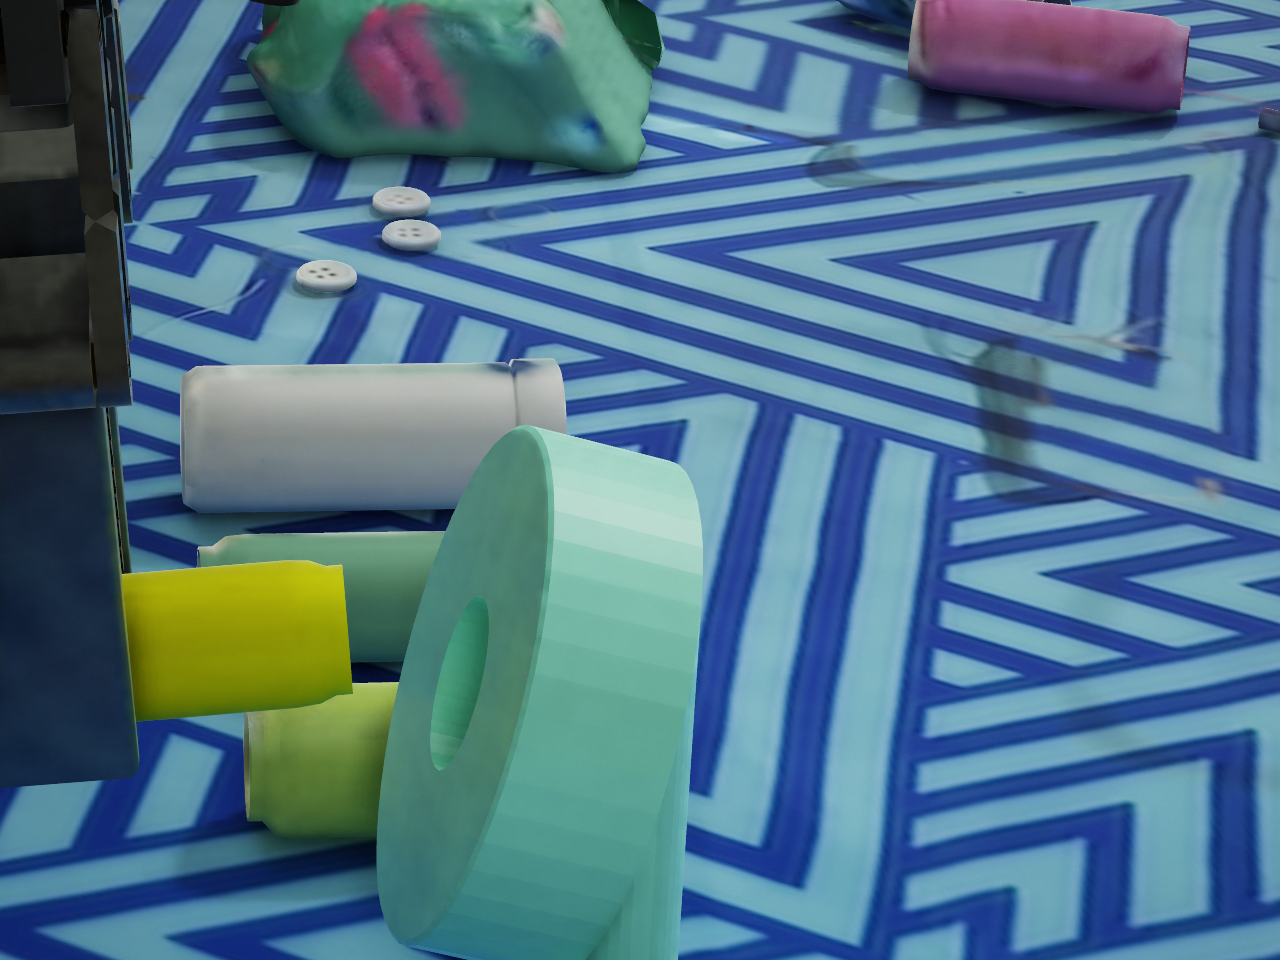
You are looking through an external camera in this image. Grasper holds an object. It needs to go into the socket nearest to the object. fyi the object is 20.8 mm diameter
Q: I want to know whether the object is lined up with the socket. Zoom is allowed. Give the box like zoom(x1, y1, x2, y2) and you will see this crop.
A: zoom(80, 380, 620, 920)
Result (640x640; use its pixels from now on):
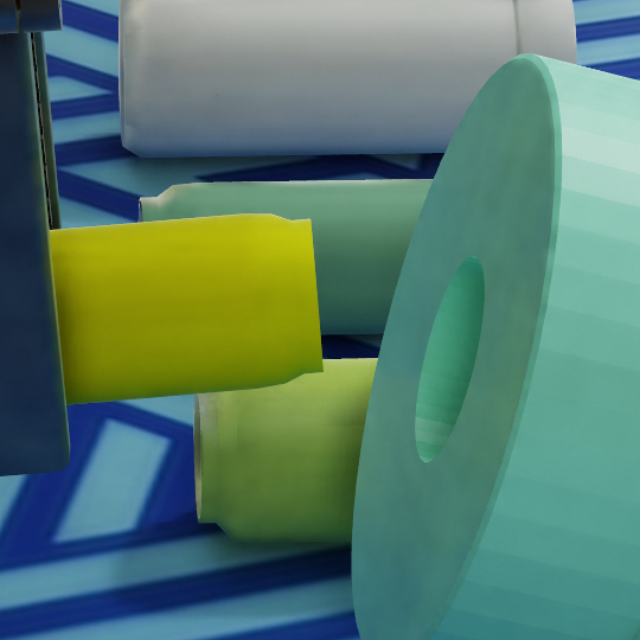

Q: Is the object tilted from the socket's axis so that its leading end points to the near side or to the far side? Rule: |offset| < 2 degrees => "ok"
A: near side

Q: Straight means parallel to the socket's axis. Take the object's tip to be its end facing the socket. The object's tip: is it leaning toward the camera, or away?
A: toward

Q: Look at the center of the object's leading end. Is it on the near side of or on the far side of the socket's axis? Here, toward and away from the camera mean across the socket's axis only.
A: far side

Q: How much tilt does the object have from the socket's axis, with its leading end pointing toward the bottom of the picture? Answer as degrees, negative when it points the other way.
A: -18

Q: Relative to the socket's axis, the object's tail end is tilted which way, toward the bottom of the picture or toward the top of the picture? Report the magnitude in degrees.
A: 18 degrees down

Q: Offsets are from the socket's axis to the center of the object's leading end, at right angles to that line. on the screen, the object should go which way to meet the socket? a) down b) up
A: a

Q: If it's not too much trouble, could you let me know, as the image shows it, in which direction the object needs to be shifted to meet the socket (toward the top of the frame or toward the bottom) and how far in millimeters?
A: Toward the bottom of the frame, 3.7 mm

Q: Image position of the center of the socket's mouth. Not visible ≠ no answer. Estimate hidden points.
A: (449, 358)

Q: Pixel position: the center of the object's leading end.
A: (317, 295)

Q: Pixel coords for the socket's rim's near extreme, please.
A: (474, 365)

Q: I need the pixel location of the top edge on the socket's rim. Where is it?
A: (474, 255)

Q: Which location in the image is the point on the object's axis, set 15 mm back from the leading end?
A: (190, 306)

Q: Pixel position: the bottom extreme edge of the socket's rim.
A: (424, 462)

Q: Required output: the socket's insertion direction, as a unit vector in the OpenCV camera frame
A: [0.93, 0.24, 0.26]

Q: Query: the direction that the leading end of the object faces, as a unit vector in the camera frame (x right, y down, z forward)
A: [0.99, -0.08, 0.07]

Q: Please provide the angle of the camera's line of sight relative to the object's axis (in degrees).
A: 90

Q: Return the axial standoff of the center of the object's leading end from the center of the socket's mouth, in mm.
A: 16.4

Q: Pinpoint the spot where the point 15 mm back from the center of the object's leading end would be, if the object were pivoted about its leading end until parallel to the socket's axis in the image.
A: (196, 266)

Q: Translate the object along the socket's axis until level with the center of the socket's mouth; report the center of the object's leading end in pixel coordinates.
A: (447, 326)

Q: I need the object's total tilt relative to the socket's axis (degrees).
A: 22
